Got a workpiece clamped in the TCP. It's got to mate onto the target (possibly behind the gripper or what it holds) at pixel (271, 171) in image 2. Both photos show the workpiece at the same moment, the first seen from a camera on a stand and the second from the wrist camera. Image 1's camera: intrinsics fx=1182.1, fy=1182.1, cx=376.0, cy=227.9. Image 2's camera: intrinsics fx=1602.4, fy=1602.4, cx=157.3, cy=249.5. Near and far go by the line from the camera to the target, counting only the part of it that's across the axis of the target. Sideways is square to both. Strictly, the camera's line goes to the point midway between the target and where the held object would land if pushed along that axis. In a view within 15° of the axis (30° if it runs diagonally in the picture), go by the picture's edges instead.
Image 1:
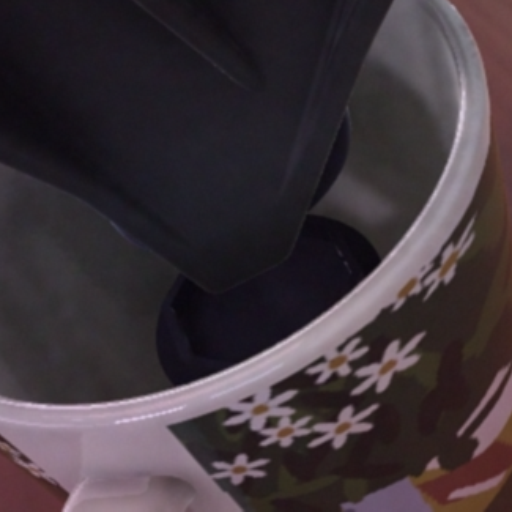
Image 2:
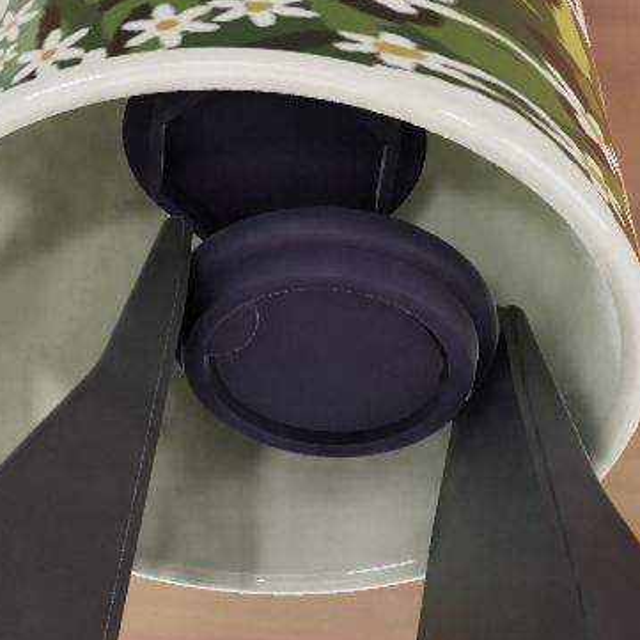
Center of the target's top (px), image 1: [260, 287]
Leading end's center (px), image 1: [226, 155]
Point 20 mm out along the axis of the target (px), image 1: [208, 196]
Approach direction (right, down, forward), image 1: [0.27, 0.63, 0.73]
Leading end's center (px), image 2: [329, 321]
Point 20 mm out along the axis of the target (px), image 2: [259, 298]
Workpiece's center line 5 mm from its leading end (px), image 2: [327, 357]
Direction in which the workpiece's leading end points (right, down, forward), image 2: [0.13, -0.73, 0.67]
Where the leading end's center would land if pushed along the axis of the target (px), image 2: [335, 206]
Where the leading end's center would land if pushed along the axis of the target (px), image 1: [270, 238]

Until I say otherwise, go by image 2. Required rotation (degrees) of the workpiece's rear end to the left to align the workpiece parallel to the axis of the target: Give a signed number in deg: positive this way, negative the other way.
-1

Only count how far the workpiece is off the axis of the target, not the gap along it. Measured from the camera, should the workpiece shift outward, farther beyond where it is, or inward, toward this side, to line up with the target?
Inward

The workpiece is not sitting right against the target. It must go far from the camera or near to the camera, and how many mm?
Near to the camera, by 4.8 mm.

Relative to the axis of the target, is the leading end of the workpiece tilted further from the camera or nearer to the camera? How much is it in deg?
1 degree nearer

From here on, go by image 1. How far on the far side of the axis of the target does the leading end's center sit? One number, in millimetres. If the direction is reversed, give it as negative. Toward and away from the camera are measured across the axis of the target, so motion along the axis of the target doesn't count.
7.8
